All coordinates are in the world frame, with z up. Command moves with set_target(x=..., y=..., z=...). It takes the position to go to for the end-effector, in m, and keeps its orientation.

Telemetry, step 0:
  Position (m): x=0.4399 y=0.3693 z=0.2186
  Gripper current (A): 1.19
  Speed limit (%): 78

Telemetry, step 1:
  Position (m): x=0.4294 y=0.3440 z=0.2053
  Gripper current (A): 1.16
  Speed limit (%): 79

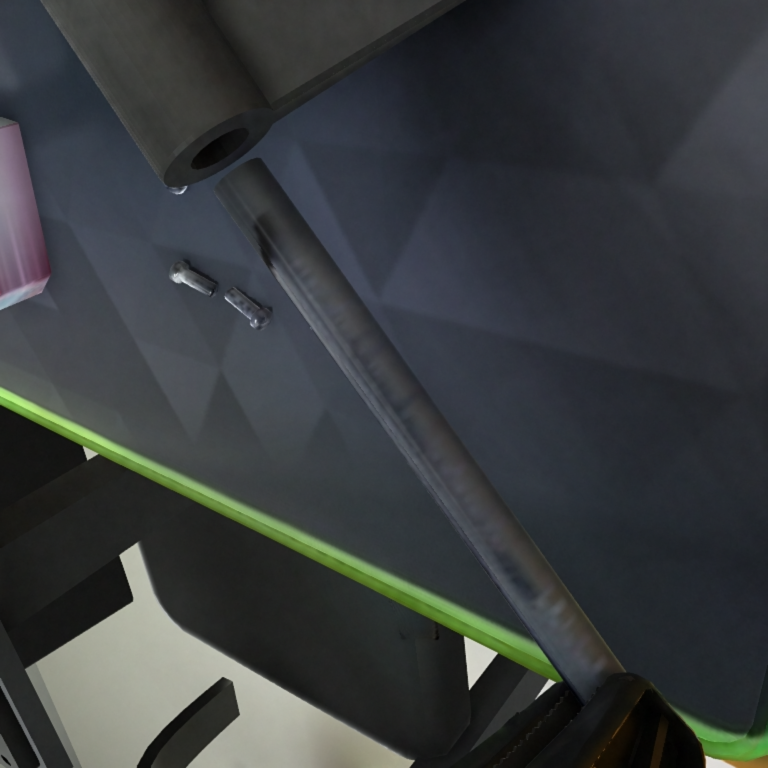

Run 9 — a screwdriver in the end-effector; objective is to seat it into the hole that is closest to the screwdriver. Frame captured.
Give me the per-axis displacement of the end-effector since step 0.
x=-0.0105 y=-0.0253 z=-0.0133
